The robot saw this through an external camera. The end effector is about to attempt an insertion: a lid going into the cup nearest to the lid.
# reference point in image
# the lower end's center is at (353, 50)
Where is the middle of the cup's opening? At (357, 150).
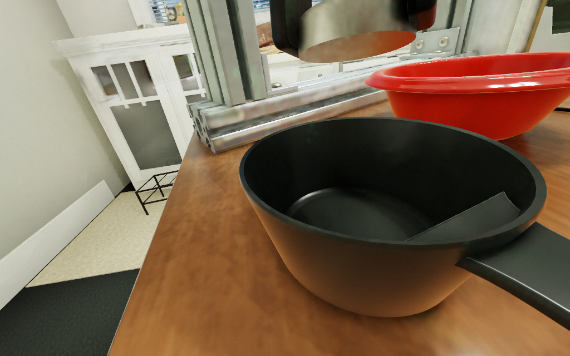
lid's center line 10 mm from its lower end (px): (352, 17)
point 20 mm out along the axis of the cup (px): (359, 89)
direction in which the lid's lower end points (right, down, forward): [0.10, 0.95, 0.28]
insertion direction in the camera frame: [0.12, 0.87, 0.48]
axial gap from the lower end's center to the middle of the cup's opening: 30.2 mm
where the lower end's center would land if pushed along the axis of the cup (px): (351, 133)
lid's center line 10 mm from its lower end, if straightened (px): (353, 15)

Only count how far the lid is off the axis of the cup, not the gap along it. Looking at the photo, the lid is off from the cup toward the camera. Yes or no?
No

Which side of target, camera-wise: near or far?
Far.

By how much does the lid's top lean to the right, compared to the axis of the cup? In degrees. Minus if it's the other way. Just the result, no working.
-2

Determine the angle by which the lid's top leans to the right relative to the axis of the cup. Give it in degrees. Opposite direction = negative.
-2

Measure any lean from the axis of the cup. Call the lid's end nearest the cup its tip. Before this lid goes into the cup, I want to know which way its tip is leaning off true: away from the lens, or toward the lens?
Toward the lens

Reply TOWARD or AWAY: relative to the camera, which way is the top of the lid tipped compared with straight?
AWAY
